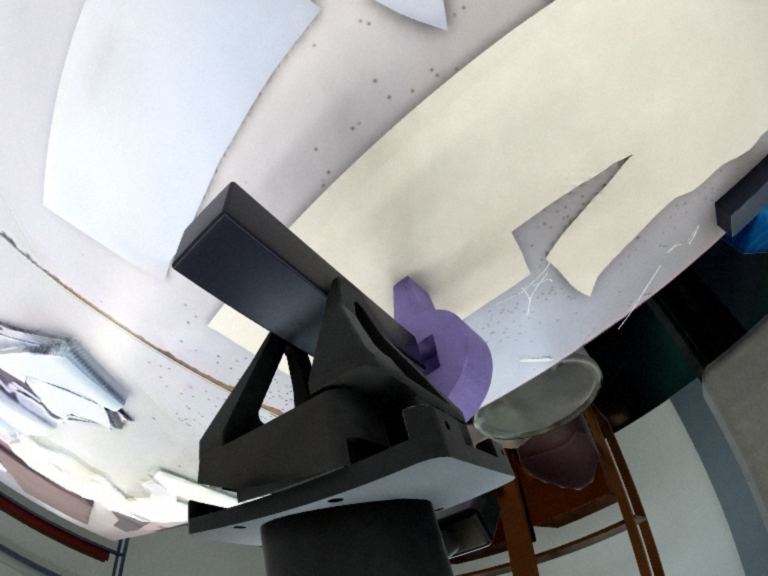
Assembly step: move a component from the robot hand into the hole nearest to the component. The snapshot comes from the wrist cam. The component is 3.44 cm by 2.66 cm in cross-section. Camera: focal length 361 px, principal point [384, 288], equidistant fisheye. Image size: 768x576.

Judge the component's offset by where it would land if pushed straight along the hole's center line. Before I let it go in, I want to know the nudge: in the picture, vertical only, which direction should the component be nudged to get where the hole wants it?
Up

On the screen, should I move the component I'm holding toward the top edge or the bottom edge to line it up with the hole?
top

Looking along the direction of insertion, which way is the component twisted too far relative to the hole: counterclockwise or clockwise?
counterclockwise

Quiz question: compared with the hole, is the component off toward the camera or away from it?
Away from it

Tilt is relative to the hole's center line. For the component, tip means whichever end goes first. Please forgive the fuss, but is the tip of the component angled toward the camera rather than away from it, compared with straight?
No

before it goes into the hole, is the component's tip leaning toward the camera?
no
